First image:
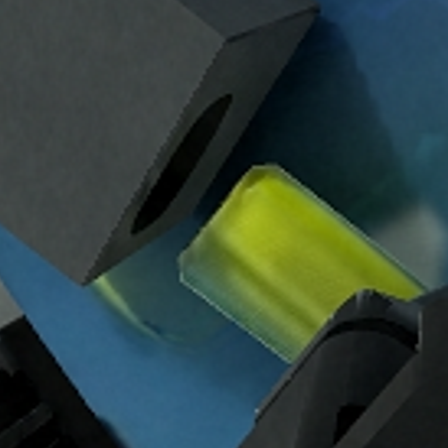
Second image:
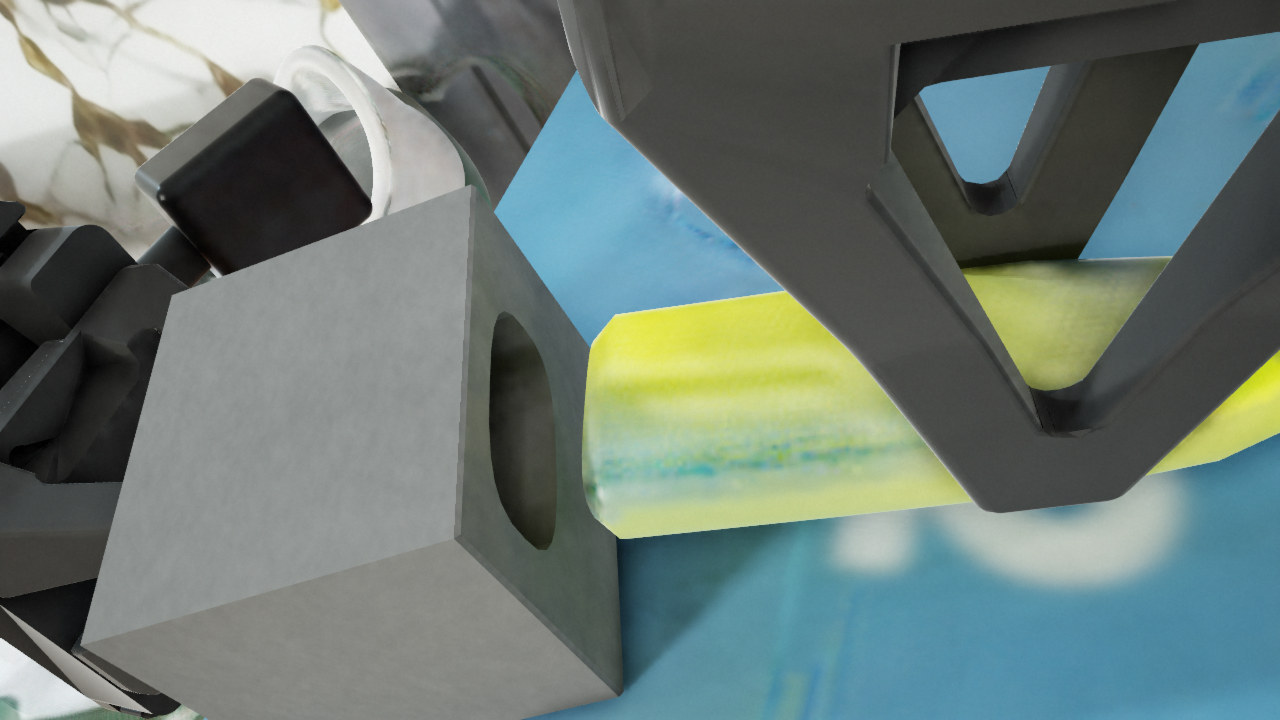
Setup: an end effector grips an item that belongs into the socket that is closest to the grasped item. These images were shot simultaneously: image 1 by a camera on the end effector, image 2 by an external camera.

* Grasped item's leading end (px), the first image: (214, 213)
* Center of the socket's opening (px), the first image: (181, 166)
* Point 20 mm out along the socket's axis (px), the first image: (273, 238)
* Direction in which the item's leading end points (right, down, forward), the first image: [-0.77, -0.60, -0.21]
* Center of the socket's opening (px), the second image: (524, 426)
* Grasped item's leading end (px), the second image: (595, 427)
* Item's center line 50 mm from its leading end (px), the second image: (1047, 375)
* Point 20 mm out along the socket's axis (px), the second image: (681, 378)
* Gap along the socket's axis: 0.91 cm
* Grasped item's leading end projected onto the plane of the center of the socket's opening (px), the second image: (524, 448)
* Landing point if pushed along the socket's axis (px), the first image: (172, 180)
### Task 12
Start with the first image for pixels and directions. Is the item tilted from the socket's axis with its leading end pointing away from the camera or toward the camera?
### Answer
Toward
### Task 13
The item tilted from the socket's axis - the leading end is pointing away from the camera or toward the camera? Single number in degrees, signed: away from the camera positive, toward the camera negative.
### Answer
-11
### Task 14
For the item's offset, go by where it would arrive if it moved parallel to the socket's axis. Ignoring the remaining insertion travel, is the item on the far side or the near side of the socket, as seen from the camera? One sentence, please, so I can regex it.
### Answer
It is on the far side.
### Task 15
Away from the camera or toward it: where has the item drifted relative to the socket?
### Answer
Away from it
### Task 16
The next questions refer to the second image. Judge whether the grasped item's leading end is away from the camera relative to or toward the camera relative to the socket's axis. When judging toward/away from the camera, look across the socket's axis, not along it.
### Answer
Toward
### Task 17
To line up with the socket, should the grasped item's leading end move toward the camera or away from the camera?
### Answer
Away
